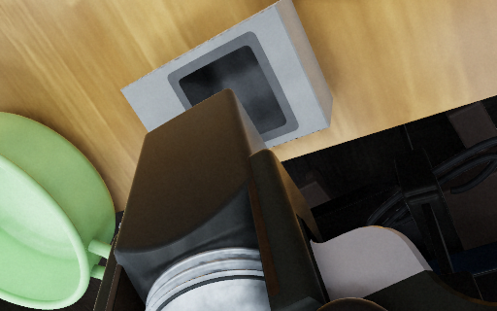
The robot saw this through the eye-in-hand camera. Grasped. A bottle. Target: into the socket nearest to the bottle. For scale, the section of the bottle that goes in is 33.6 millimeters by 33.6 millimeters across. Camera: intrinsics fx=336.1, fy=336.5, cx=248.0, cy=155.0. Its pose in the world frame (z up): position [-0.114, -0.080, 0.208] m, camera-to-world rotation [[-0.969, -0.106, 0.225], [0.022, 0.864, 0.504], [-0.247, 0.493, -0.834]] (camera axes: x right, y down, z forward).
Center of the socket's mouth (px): (232, 101)
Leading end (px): (211, 148)
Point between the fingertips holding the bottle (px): (213, 216)
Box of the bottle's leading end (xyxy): [141, 84, 275, 201]
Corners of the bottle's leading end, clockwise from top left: (141, 134), (230, 84), (275, 160), (196, 201)
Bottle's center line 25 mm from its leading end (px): (216, 193)
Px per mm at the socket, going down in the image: 2.1
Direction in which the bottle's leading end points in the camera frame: [-0.14, -0.52, 0.84]
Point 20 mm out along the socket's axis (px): (217, 119)
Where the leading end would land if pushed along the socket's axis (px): (244, 103)
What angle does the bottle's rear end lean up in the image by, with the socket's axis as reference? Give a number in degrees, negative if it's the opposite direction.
-1
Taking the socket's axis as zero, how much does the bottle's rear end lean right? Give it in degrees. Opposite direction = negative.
23
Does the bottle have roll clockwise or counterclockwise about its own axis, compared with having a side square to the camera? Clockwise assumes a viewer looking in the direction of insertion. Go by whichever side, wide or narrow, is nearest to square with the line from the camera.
Counterclockwise
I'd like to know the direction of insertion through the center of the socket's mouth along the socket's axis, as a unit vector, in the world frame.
[0.00, 0.00, -1.00]
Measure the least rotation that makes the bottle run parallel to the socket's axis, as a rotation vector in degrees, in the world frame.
[2, 23, 0]
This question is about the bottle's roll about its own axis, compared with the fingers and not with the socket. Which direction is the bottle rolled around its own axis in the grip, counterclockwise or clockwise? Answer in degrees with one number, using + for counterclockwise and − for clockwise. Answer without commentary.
-3
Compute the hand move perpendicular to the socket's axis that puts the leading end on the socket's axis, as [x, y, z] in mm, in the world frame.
[5.6, -0.1, 0.0]
